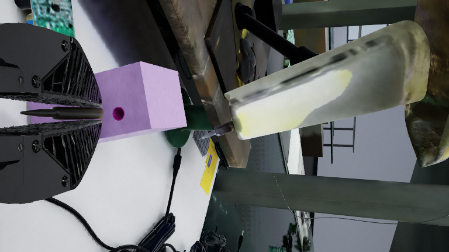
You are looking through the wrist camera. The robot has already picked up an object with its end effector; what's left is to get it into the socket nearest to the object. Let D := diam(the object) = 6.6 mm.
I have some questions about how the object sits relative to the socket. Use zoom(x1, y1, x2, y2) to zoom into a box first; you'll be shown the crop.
zoom(40, 60, 140, 160)
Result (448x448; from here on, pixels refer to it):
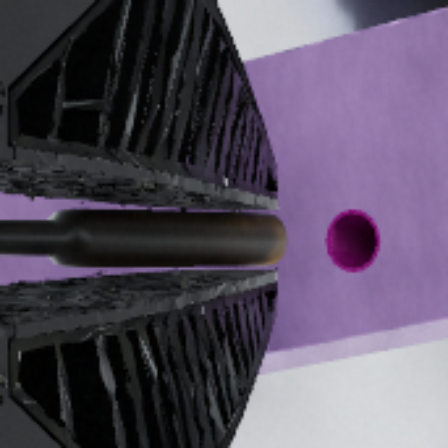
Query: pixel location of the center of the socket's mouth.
(352, 240)
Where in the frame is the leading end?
(270, 239)
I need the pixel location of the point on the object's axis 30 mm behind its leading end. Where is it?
(48, 238)
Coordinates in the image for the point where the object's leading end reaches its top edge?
(270, 212)
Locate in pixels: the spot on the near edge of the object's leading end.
(288, 239)
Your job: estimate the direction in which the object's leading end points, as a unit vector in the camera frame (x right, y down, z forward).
[0.52, -0.02, 0.85]
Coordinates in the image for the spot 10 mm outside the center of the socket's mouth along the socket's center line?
(307, 240)
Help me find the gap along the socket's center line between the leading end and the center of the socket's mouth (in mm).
14.8 mm
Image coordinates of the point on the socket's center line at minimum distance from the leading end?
(283, 240)
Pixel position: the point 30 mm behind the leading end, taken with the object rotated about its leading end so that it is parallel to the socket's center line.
(94, 237)
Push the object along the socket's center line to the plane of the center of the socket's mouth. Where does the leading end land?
(340, 240)
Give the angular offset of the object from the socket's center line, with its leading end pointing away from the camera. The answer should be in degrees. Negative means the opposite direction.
-13
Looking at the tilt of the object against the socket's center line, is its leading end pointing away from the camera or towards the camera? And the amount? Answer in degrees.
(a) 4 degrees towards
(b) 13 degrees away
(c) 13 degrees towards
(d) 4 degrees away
c
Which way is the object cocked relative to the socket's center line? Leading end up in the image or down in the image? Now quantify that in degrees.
0 degrees
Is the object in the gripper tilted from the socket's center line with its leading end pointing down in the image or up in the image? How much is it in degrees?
0 degrees
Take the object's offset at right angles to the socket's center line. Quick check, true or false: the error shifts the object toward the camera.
False
